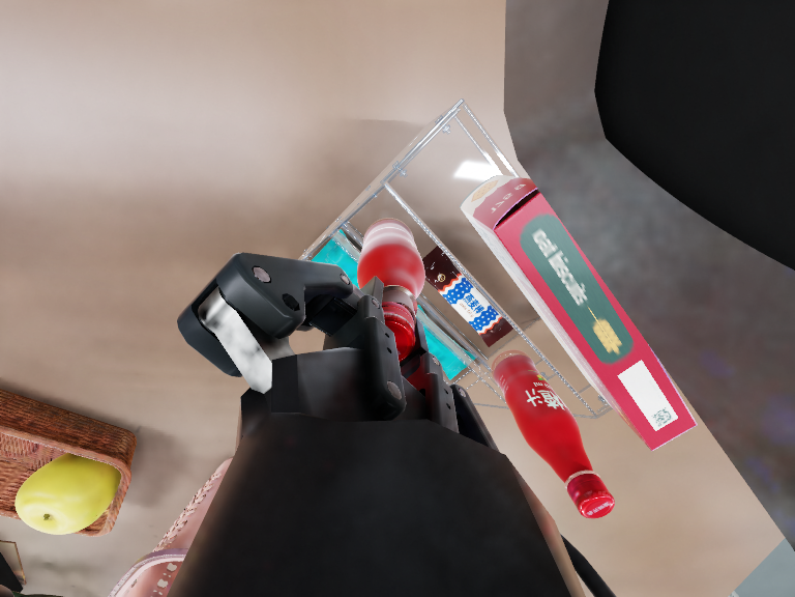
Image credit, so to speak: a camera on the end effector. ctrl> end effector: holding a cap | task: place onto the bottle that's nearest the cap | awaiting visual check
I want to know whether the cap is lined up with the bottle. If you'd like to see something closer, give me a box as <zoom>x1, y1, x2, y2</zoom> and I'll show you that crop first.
<zoom>340, 250, 450, 360</zoom>
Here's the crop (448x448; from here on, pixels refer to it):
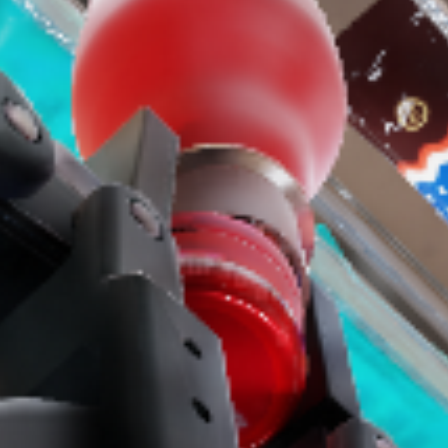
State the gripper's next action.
Swing the cap's back end 2° right, pivoting on its leading end. Move the cap 3.8 mm right. Then slide it straight on.
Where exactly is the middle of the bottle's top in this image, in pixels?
(222,293)
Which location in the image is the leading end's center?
(194,306)
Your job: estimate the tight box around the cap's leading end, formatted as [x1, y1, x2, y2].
[88, 208, 300, 397]
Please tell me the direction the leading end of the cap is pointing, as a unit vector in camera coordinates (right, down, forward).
[-0.01, -0.39, 0.92]
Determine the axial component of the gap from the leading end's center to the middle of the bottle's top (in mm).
3.2 mm
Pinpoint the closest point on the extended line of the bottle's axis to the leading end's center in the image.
(223,304)
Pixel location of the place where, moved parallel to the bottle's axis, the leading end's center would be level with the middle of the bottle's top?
(193,294)
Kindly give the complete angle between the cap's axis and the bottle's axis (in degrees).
2°
